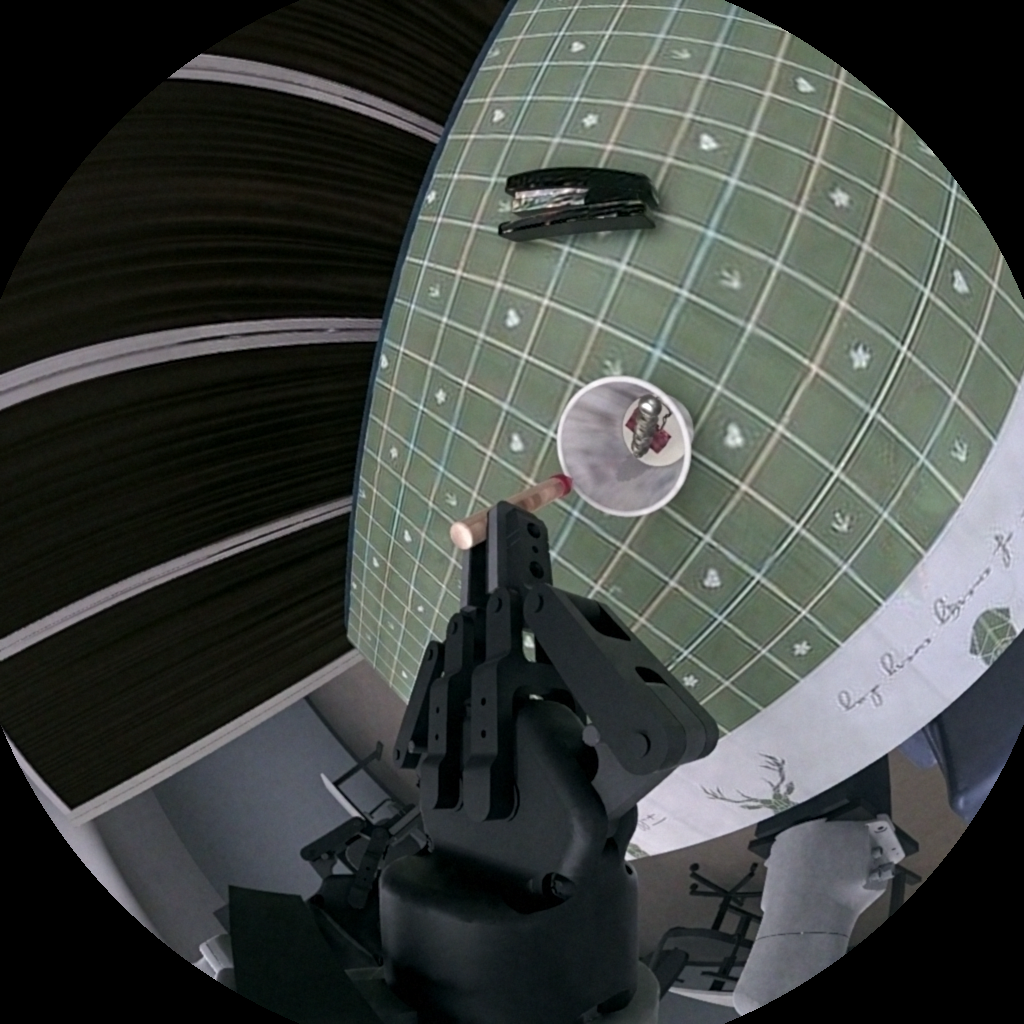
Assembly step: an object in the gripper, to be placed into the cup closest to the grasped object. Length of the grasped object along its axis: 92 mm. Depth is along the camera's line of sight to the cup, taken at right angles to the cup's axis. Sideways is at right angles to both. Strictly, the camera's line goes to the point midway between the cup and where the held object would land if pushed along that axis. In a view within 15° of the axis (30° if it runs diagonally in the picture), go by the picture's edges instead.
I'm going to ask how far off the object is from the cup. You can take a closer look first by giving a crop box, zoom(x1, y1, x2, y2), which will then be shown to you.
zoom(460, 340, 750, 630)
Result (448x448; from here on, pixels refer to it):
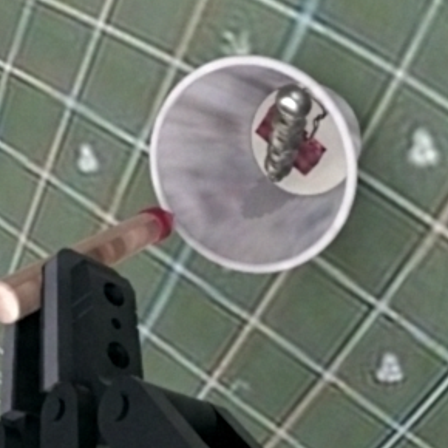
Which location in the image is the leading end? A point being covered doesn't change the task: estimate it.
[173, 214]
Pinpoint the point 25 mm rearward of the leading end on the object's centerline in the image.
[139, 232]
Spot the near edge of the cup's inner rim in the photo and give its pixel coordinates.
[335, 121]
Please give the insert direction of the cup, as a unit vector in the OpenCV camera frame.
[0.57, -0.30, 0.76]
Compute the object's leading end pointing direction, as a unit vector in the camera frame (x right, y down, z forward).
[0.57, -0.29, 0.77]
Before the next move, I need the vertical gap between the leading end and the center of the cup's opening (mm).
0.8
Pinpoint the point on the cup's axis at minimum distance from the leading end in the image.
[245, 167]
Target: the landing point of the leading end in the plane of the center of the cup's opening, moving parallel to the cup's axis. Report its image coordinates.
[174, 214]
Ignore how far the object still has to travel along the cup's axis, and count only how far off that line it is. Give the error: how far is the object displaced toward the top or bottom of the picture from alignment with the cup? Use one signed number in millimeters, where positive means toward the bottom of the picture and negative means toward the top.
+3.2 mm
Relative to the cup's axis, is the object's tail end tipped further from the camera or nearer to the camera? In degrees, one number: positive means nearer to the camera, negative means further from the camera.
1
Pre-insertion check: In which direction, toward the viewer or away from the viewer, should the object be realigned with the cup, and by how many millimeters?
Toward the viewer, 32.8 mm
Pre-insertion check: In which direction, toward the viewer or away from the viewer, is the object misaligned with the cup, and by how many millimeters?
Away from the viewer, 32.8 mm
